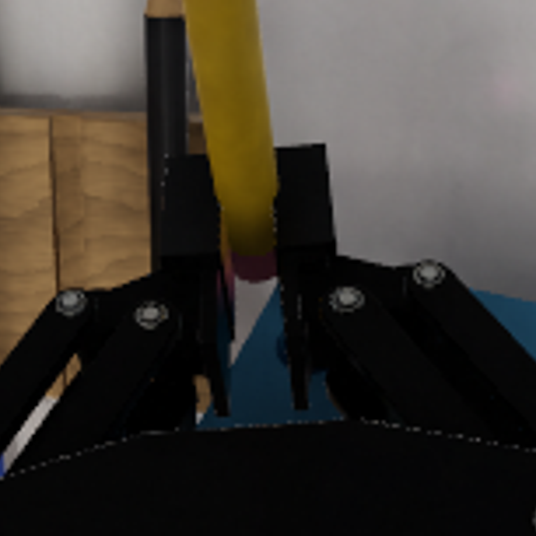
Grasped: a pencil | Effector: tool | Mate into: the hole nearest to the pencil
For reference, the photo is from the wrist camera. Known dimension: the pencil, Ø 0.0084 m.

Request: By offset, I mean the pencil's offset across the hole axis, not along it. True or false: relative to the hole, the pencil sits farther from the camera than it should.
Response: False
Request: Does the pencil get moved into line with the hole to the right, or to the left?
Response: right
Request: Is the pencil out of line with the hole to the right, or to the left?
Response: left
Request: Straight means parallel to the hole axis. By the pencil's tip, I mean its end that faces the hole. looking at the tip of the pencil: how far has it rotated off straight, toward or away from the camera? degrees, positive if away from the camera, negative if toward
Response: +8°
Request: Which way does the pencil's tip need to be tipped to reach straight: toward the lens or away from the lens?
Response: Toward the lens, by 8°.
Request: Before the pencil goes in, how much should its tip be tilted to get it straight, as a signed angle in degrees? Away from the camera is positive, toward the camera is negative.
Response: -8°
